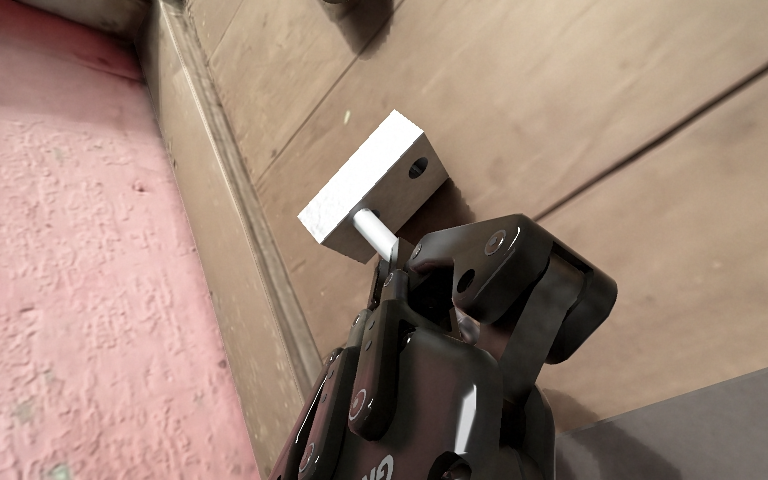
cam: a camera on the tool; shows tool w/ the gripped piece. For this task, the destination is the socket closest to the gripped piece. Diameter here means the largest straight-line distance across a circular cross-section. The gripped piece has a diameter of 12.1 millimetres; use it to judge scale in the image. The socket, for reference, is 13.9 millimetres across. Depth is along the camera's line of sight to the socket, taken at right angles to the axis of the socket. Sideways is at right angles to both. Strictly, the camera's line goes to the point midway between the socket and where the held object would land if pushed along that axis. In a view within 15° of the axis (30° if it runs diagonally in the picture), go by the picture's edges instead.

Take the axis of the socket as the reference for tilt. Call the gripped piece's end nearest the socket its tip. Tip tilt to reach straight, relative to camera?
6° away from the camera.
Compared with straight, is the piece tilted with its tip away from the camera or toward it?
It's tilted with its tip toward the camera.
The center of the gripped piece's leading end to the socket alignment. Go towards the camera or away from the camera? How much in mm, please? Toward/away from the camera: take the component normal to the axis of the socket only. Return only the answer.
9.9 mm away
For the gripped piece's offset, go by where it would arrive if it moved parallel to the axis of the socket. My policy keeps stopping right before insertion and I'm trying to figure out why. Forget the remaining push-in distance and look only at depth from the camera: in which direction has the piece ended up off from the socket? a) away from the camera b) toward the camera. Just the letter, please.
b
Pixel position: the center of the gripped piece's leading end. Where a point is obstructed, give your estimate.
(360, 216)
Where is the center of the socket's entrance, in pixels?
(370, 219)
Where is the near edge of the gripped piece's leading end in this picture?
(356, 212)
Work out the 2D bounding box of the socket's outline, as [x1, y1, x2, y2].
[360, 209, 380, 229]
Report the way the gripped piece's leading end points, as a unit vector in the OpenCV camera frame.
[-0.64, -0.67, 0.38]
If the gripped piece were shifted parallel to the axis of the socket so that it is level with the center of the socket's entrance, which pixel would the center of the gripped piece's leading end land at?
(359, 215)
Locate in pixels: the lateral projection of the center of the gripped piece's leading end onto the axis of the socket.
(371, 220)
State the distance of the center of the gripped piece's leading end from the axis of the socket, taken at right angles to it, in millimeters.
10.3
